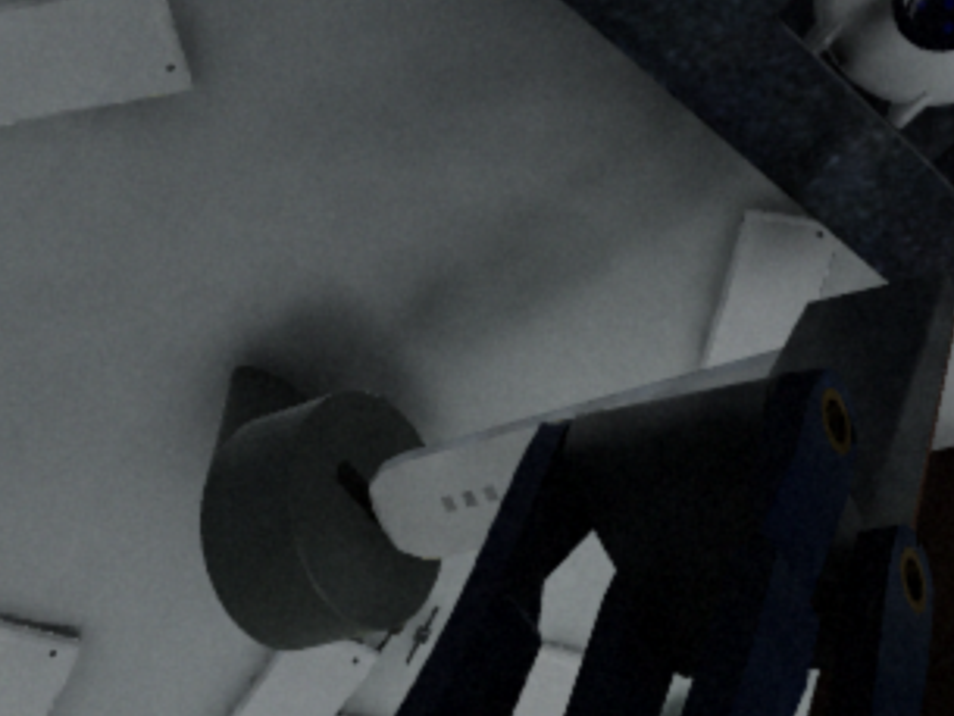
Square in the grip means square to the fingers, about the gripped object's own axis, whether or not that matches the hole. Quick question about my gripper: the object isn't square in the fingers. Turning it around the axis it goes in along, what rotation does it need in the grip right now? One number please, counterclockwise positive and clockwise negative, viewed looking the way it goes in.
8°
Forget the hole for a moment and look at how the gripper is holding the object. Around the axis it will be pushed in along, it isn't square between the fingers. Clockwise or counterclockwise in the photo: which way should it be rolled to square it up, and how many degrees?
counterclockwise, 8 degrees
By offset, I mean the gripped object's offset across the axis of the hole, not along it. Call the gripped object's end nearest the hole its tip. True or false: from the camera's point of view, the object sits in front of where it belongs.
True
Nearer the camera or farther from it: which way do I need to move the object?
Farther from it.
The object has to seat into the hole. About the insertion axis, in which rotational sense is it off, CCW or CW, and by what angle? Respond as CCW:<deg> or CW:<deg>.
CW:20
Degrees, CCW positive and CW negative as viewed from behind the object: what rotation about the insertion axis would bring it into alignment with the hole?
20°
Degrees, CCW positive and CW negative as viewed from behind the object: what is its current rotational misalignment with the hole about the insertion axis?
-20°
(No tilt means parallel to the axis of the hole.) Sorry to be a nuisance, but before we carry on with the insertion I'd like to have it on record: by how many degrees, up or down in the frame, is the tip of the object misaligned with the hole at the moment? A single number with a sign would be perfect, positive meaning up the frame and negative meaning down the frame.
+2°
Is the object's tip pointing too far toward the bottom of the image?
No
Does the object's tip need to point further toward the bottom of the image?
Yes
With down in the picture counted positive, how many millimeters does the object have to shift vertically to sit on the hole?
-2.2 mm
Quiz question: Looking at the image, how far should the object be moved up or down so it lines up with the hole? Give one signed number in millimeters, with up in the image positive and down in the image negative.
+2.2 mm
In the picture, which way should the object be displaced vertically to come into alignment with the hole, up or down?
Up
